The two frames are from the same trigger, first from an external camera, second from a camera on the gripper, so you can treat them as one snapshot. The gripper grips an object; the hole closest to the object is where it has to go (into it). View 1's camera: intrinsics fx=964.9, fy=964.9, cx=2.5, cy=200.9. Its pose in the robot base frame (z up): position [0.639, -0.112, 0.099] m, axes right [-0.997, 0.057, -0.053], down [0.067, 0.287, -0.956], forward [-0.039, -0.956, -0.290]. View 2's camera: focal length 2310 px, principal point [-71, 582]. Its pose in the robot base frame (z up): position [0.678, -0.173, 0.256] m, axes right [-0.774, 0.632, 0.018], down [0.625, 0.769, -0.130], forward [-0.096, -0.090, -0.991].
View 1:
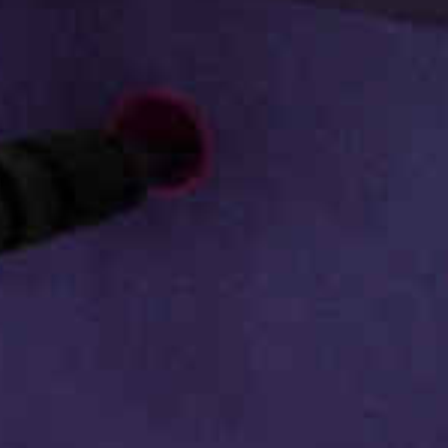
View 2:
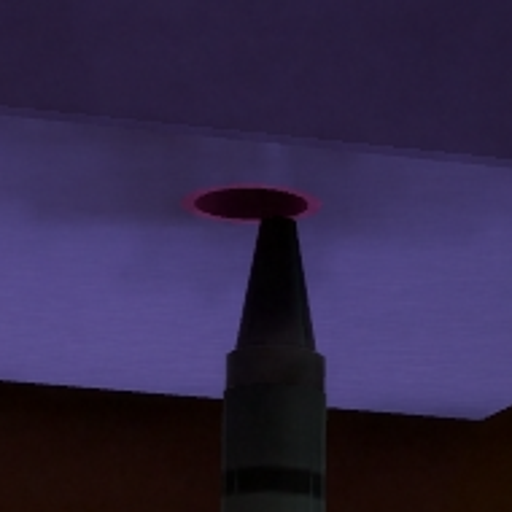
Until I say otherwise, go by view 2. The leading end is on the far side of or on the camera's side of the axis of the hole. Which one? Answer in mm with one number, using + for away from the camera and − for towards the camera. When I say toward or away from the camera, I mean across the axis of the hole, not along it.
1.0
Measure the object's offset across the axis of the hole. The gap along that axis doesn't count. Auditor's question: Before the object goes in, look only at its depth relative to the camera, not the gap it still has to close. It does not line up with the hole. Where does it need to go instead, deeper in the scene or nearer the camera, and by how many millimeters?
Nearer the camera, 1.0 mm
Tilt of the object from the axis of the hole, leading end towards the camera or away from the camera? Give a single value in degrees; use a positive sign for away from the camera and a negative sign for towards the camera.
5
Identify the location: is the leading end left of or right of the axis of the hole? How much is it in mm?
Right, 2.2 mm
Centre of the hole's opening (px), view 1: [159, 144]
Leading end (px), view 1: [178, 155]
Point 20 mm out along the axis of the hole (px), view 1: [26, 201]
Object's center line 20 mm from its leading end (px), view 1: [44, 191]
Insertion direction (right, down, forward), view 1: [0.62, -0.26, 0.74]
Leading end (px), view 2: [278, 215]
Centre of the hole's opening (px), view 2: [251, 204]
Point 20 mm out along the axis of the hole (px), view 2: [245, 451]
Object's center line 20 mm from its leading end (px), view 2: [273, 456]
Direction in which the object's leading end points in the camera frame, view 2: [0.05, -0.97, 0.22]
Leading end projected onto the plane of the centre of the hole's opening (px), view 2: [278, 208]
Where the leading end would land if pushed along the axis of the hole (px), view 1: [181, 154]
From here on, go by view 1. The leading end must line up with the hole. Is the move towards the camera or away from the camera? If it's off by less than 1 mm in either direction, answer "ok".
Away
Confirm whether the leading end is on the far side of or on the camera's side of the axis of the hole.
Camera's side
